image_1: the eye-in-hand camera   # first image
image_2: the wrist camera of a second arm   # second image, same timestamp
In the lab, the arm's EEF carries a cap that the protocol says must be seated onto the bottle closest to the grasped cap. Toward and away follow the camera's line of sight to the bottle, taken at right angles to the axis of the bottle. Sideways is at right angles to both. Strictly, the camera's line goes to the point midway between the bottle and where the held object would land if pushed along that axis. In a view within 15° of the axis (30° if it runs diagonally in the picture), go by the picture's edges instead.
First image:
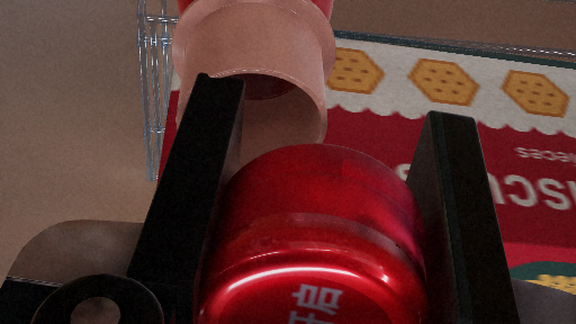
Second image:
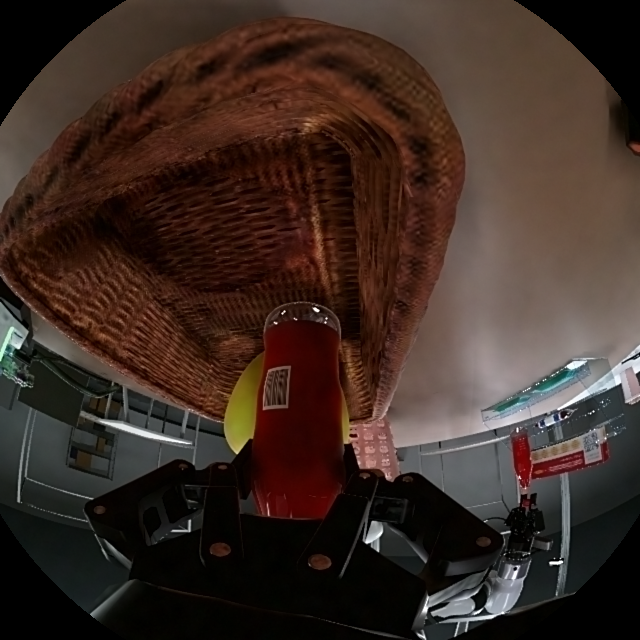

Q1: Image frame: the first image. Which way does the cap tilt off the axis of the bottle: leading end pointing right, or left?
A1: Right
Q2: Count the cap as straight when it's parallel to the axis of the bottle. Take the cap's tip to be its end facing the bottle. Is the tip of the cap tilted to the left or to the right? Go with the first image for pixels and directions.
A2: The tip is tilted to the right.
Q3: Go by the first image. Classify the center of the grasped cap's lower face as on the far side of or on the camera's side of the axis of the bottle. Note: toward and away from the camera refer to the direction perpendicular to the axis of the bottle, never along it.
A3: Far side
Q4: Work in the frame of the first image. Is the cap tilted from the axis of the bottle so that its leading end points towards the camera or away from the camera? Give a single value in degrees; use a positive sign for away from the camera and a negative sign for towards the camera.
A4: 13
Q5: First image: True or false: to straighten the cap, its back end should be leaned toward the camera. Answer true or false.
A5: false
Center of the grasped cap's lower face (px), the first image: x=318, y=226
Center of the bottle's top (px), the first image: x=252, y=127
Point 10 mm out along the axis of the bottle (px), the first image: x=251, y=176
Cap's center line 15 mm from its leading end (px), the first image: x=309, y=310
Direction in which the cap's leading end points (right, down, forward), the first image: [0.11, -0.58, 0.81]
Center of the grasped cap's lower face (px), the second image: x=528, y=499
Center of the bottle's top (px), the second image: x=525, y=493
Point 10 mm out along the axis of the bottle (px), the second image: x=525, y=496
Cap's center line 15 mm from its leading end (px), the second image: x=527, y=505
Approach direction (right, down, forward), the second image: [0.01, -0.84, 0.55]
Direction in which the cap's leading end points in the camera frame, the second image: [0.23, -0.88, 0.42]
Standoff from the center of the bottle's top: 18.5 mm
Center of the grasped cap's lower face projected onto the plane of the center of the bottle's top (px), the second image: x=527, y=493
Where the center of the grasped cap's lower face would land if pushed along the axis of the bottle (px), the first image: x=311, y=129
